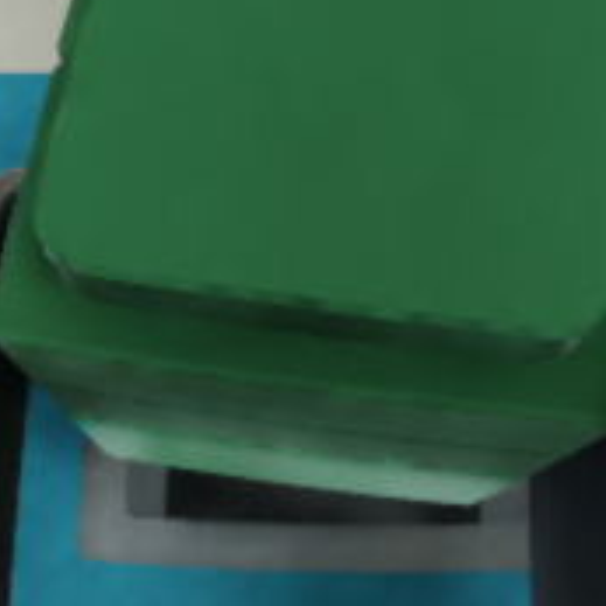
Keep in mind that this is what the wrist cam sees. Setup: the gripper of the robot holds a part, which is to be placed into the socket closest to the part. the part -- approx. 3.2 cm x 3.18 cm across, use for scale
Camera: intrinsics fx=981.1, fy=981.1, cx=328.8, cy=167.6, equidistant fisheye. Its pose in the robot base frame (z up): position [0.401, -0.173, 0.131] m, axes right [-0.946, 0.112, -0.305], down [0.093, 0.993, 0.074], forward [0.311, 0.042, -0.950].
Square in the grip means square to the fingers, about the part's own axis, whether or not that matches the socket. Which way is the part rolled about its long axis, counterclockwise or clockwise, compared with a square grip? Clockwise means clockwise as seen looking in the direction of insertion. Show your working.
Across its leading end, its midline runs from (137, 280) to (490, 329)
Square in the fingers, that would run from (134, 298) to (491, 312)
So it's rolled about 6° clockwise
Final answer: Clockwise
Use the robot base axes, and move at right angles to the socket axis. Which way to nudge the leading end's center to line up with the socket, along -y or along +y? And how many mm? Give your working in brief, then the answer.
Move right ≈ 1.5 mm, along [-0.94, 0.12, -0.32]
Move down in the image ≈ 0.1 mm, along [-0.03, 0.90, 0.43]
y: 1.5 × 0.12 + 0.1 × 0.9 = 0.3 mm
Final answer: 0.3 mm +y
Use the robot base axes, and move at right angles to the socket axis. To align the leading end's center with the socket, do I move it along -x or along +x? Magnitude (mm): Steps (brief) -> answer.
Move right ≈ 1.5 mm, along [-0.94, 0.12, -0.32]
Move down in the image ≈ 0.1 mm, along [-0.03, 0.90, 0.43]
x: 1.5 × -0.94 + 0.1 × -0.03 = -1.4 mm
Final answer: 1.4 mm -x
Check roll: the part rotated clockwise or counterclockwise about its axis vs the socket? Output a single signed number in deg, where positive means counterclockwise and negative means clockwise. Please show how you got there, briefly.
Across its leading end, its midline runs from (137, 280) to (490, 329)
Matched to the socket, that would run from (134, 299) to (491, 311)
So it's rolled about 6° clockwise
Final answer: -6
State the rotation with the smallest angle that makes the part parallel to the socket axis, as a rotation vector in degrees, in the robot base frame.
[-2, 2, 0]
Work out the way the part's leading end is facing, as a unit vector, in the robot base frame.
[0.38, 0.45, -0.81]
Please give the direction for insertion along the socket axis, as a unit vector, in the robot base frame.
[0.34, 0.42, -0.84]
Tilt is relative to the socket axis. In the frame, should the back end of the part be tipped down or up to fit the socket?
down
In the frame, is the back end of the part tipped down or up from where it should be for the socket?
up
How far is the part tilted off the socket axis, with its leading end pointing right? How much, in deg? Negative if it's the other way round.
-2
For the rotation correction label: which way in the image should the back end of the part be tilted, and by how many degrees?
Left, 2°
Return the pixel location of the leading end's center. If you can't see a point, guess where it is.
(314, 307)
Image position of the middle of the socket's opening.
(329, 329)
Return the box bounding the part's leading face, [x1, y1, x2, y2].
[103, 124, 501, 506]
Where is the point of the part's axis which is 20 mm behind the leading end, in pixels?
(326, 223)
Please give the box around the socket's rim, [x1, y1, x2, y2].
[124, 147, 527, 523]
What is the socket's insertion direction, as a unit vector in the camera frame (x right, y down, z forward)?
[-0.02, 0.38, 0.92]
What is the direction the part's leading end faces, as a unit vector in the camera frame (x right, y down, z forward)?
[-0.06, 0.42, 0.91]
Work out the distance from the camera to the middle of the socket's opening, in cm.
9.5 cm
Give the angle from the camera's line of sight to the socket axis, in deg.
13
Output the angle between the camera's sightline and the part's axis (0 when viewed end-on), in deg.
17
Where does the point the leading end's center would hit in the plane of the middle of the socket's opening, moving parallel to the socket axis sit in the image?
(313, 328)
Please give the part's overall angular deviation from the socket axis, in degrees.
3
